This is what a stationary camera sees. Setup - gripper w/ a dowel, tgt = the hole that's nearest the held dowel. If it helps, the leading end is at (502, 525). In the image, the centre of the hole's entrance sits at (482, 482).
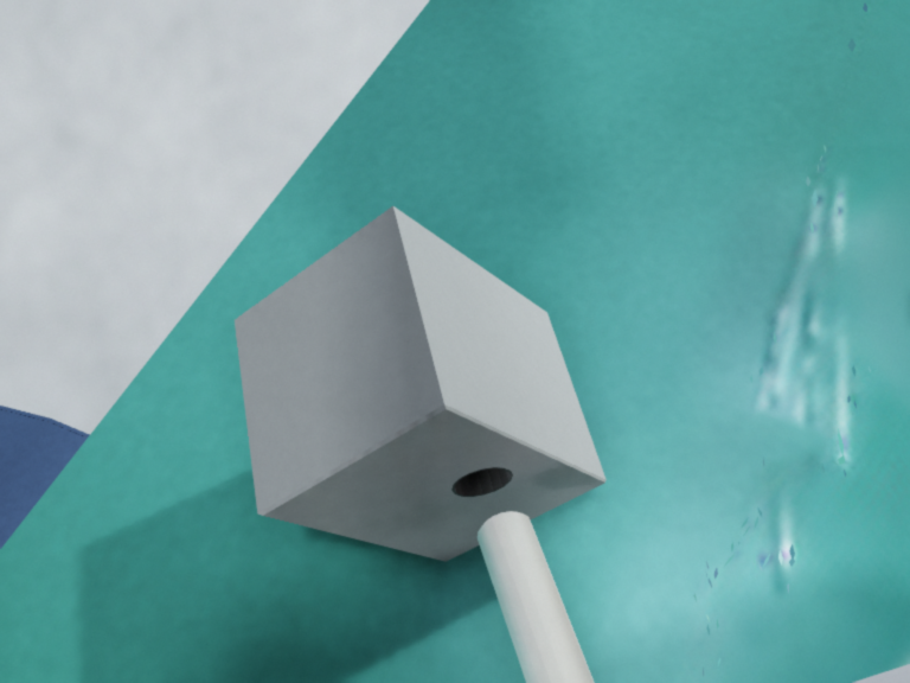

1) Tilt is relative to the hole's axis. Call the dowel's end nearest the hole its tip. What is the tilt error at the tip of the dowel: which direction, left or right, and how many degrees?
Left, 4°

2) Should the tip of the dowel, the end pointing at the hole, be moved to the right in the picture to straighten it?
Yes

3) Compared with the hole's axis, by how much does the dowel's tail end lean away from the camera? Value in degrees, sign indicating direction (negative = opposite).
-11

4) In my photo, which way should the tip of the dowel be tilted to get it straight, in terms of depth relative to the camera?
Toward the camera

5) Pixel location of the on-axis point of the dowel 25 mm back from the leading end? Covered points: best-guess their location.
(546, 645)

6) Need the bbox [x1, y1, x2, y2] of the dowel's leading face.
[475, 508, 529, 542]

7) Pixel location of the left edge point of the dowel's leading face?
(475, 534)

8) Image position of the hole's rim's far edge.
(485, 493)

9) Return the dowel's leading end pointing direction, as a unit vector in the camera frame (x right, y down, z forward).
[-0.26, -0.68, 0.69]

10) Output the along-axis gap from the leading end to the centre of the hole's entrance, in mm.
9.4 mm

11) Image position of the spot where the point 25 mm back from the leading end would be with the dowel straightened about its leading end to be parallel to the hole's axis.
(538, 657)

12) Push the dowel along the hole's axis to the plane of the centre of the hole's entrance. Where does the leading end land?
(490, 481)
